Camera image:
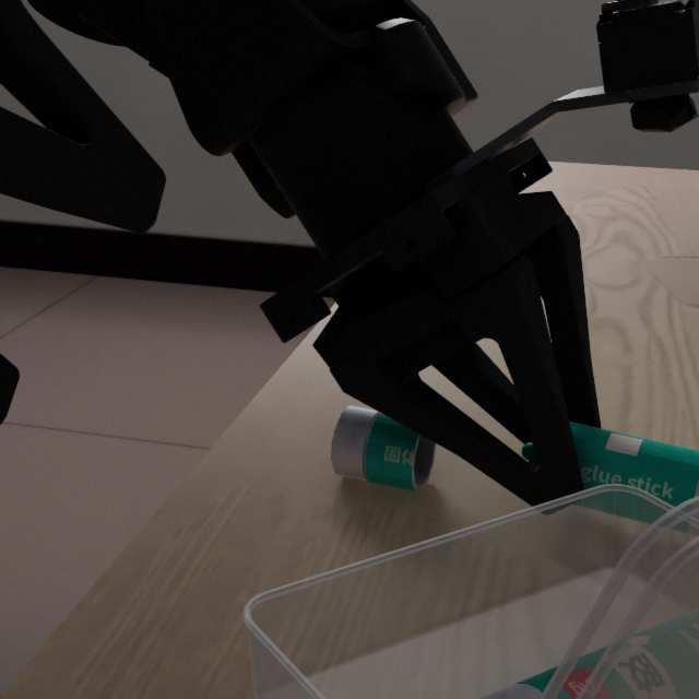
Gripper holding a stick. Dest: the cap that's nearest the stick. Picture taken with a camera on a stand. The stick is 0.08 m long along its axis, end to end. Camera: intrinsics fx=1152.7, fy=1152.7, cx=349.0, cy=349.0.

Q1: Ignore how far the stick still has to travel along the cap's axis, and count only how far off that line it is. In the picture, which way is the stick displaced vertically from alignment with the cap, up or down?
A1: Up
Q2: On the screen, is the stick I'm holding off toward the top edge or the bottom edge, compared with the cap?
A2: top
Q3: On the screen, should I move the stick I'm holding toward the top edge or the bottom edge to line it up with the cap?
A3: bottom
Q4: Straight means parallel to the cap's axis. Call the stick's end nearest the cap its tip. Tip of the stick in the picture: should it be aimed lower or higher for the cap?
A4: lower
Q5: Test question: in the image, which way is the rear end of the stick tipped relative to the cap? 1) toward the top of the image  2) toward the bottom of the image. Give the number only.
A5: 2
